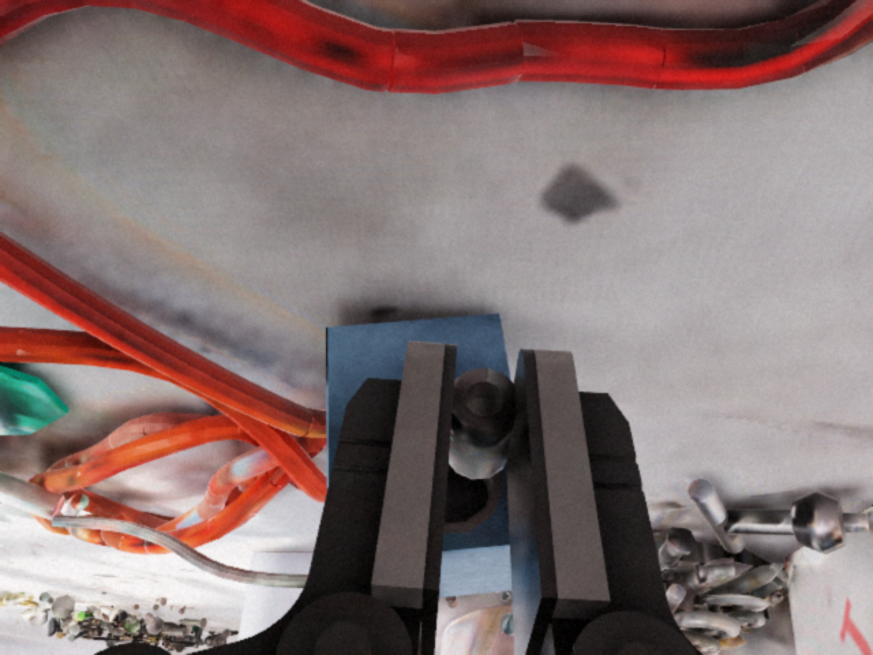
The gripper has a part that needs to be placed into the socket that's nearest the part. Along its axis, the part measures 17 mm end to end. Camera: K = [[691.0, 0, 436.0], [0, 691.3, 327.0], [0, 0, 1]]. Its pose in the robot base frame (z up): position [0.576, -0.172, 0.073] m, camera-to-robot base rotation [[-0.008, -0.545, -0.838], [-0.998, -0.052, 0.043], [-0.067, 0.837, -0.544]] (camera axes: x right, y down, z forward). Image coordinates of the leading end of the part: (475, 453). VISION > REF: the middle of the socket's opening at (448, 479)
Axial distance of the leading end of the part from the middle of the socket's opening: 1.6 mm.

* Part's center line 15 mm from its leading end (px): (483, 406)
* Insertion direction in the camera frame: [0.01, 0.55, 0.84]
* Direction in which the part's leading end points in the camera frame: [-0.02, 0.60, 0.80]
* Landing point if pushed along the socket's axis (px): (475, 457)
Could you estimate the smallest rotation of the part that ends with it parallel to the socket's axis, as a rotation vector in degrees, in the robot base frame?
[0, -4, 2]
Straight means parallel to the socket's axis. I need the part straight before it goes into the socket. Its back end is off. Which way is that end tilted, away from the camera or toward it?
Away from the camera.
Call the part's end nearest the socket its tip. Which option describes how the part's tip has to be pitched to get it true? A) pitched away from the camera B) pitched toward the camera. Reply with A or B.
A
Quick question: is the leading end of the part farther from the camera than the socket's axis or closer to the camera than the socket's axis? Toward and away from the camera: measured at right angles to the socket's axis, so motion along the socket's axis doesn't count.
Farther
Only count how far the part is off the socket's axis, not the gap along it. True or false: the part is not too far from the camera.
False
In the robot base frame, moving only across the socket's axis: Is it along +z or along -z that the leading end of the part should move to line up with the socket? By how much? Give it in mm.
+z, 4 mm
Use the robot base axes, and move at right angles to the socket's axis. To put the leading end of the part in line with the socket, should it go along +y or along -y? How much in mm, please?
+y, 4 mm
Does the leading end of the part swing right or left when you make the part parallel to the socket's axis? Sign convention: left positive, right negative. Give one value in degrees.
-2
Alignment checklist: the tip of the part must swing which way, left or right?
right
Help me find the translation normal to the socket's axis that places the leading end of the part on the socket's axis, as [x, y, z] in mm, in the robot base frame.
[0.0, 4.1, 4.1]
